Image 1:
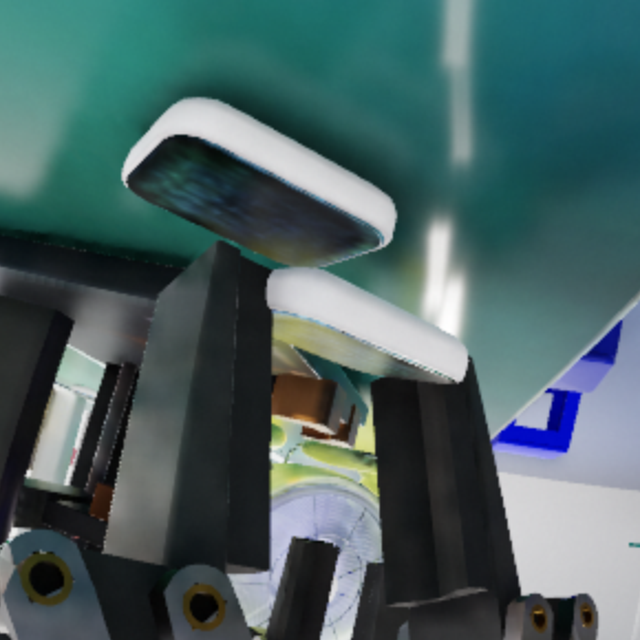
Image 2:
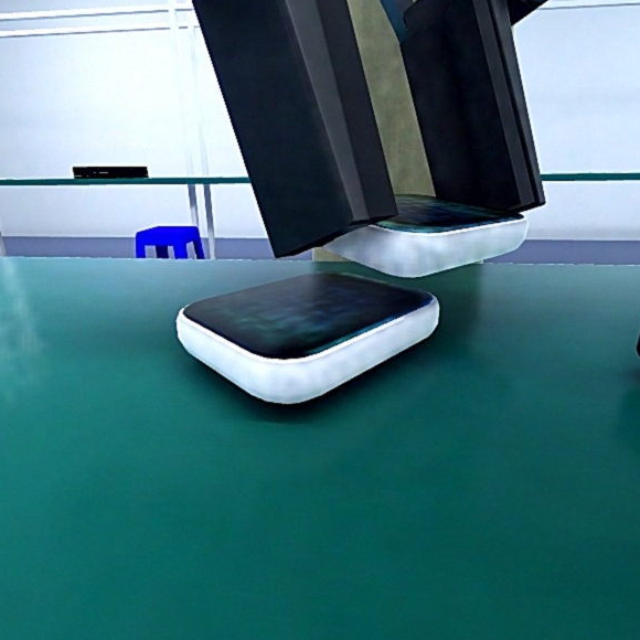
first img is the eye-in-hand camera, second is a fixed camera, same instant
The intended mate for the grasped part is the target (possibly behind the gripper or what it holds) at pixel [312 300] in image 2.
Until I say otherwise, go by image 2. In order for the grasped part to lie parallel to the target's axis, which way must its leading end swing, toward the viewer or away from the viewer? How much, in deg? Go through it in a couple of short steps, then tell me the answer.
If it were straight, the grasped part would be seen about 79° from end-on
It's seen about 75° from end-on
Its rear end leans 79 - 75 = 4° toward the viewer, so its leading end points away from the viewer
Answer: toward, 4 degrees
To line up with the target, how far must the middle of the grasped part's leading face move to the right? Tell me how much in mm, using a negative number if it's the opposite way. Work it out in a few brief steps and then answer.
Leading end at (407, 252), target at (312, 300)
Gap along the axis ≈ 6.2 mm
Pushed straight on, it lands at (405, 277)
Its miss has a component of 91.4 px to the right
Scale that way ≈ 4.48 px/mm
Offset = 91.4 / 4.48 = 20.4 mm
Answer: -20.4
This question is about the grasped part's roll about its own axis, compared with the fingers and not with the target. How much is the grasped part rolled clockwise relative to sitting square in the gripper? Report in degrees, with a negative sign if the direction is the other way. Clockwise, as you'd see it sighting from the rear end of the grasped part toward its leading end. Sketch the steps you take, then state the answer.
Across its leading end, its midline runs from (361, 237) to (465, 270)
Square in the fingers, that would run from (362, 237) to (464, 270)
So it's rolled about 0°
Answer: 0
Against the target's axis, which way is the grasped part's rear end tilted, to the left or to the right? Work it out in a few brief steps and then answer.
Leading end at (407, 252)
10 mm back along its center line: (414, 210)
If it were straight, that would be at (410, 209)
The difference has a component of 3.7 px to the right
At about 4.43 px/mm, that's 3.7 / 4.43 = 0.8 mm
Its rear end leans asin(0.8 / 10) = 5° that way, so its leading end points to the left
Answer: right
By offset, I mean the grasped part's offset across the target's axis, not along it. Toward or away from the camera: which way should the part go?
Toward the camera
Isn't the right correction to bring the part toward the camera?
Yes
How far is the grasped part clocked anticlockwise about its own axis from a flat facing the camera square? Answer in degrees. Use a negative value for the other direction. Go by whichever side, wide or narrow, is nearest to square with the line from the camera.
-36
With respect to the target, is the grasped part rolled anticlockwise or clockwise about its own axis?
clockwise
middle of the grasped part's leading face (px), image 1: (350, 300)
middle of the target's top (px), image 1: (249, 213)
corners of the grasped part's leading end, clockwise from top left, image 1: (234, 265), (316, 258), (468, 334), (374, 330)
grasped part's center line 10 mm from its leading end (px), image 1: (337, 346)
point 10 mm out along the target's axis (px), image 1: (234, 262)
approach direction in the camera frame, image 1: [0.22, -0.89, 0.40]
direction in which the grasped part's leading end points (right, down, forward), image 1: [0.28, -0.91, 0.31]
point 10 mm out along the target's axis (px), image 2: (312, 251)
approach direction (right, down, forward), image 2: [0.01, 0.95, 0.32]
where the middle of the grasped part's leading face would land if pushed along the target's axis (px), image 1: (357, 273)
